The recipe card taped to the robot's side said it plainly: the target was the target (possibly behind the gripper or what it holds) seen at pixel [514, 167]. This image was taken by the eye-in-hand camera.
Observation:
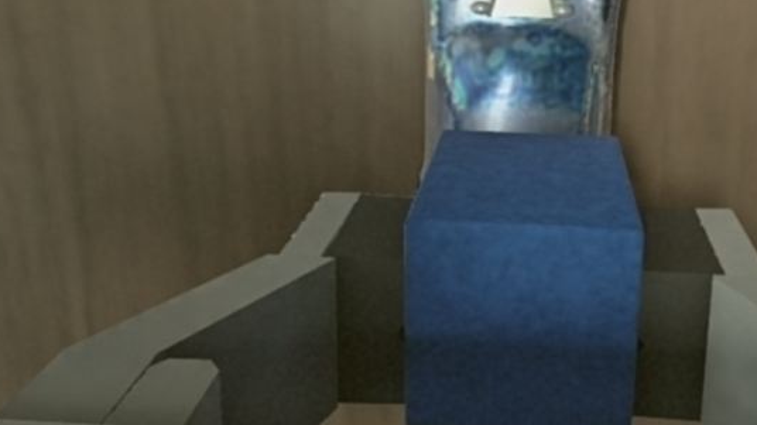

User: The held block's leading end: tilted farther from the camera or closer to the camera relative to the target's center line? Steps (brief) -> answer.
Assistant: Leading end at (526, 213)
20 mm back along its center line: (521, 304)
If it were straight, that would be at (520, 309)
The difference has a component of 4.9 px closer to the camera
At about 7.72 px/mm, that's 4.9 / 7.72 = 0.6 mm
Its back end leans asin(0.6 / 20) = 2° that way, so its leading end points farther from the camera
So: Farther

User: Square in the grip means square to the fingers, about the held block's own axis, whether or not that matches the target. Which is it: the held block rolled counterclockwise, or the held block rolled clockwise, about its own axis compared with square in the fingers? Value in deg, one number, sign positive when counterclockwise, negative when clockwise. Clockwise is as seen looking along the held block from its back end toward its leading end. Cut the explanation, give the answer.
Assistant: 0

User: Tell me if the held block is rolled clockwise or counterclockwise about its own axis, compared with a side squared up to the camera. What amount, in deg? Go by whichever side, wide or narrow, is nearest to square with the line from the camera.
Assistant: Counterclockwise, 1°

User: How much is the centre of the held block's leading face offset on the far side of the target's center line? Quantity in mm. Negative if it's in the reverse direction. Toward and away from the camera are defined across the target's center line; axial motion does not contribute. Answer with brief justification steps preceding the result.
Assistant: Leading end at (526, 213), target at (514, 167)
Gap along the axis ≈ 1.8 mm
Pushed straight on, it lands at (527, 206)
Its miss has a component of 37.8 px farther from the camera
Scale that way ≈ 6.27 px/mm
Offset = 37.8 / 6.27 = 6.0 mm
So: 6.0

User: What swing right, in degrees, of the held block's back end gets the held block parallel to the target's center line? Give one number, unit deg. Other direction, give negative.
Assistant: 0

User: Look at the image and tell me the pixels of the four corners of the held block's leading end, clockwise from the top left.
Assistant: (441, 127), (618, 134), (609, 295), (439, 287)

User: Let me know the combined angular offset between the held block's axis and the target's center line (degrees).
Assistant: 2°
